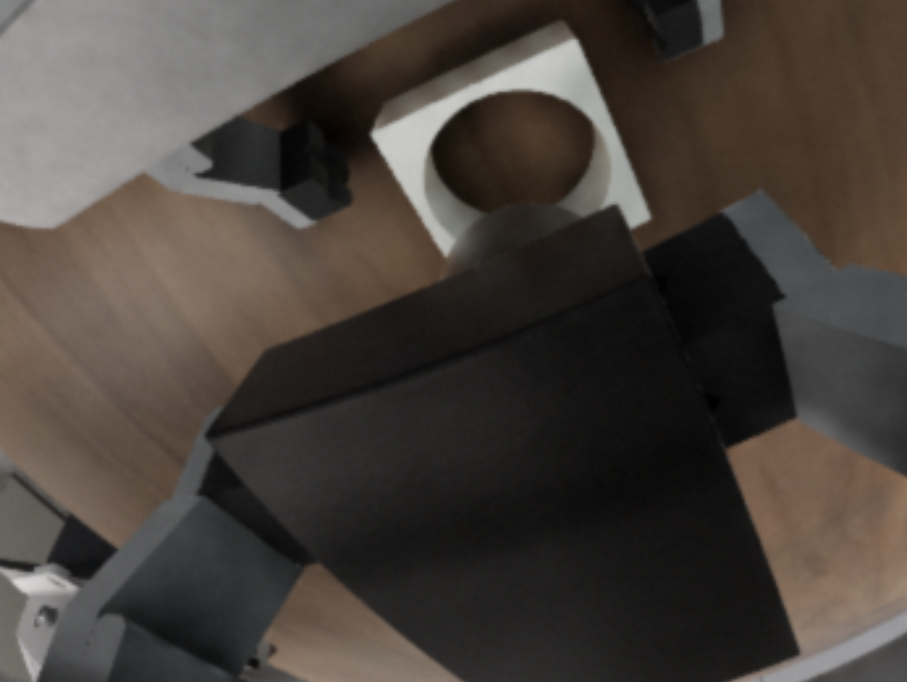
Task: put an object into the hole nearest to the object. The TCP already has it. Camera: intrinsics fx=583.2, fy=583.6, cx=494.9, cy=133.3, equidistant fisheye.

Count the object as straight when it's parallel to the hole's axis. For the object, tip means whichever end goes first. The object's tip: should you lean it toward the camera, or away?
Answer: toward
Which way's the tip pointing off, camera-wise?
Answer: Away from the camera.
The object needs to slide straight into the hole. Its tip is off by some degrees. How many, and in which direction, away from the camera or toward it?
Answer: 11 degrees, away from the camera.
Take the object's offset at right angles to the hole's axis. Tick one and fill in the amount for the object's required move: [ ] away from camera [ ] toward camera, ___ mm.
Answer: Toward camera, 14.4 mm
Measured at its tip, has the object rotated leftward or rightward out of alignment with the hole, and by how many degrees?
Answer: Rightward, 3°
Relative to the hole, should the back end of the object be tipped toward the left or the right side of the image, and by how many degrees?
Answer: Toward the right side, 3 degrees
